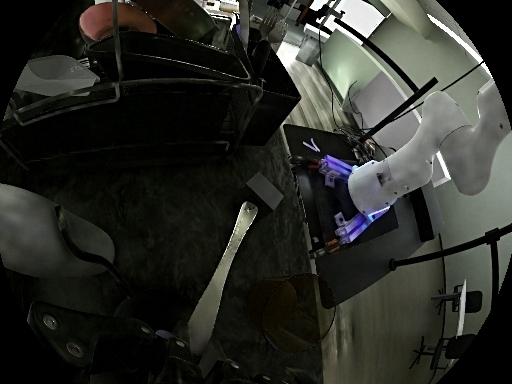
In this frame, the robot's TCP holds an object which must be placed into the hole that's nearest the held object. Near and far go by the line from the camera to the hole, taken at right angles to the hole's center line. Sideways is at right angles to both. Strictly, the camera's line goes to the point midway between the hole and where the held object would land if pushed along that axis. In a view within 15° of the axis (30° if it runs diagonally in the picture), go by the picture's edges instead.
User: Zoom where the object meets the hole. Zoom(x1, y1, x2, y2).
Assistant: zoom(180, 180, 280, 280)
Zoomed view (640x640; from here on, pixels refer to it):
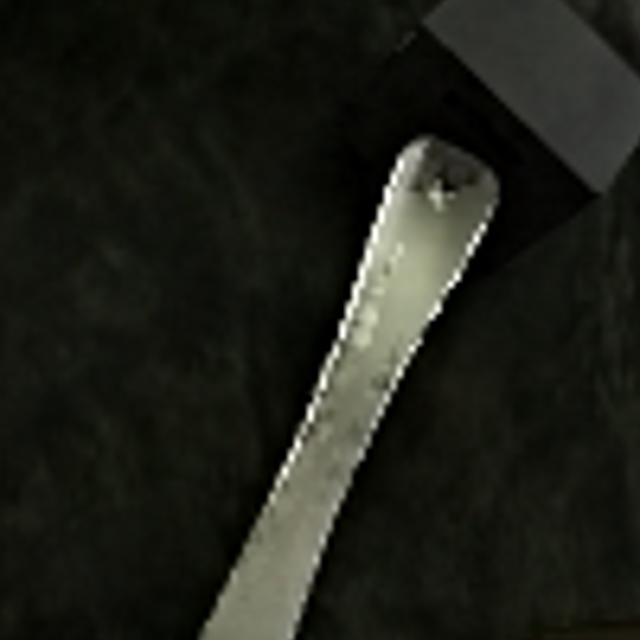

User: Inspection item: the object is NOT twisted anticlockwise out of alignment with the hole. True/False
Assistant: False

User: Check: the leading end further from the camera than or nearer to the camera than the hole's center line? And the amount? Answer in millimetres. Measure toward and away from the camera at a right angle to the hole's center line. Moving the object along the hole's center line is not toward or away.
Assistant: 3.1 mm nearer

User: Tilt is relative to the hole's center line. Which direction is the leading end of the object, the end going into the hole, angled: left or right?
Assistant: left

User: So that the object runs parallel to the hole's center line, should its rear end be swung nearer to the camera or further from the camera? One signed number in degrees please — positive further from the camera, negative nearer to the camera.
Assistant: +12

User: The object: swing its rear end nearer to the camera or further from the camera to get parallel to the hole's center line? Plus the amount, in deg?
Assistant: 12° further
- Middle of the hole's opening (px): x=483, y=129
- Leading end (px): x=458, y=152
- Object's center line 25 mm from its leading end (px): x=427, y=226
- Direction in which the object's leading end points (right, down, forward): [0.22, -0.50, 0.84]
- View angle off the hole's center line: 46°
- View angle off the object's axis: 37°
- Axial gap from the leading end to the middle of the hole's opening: 12.5 mm
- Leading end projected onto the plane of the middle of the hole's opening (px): x=487, y=120
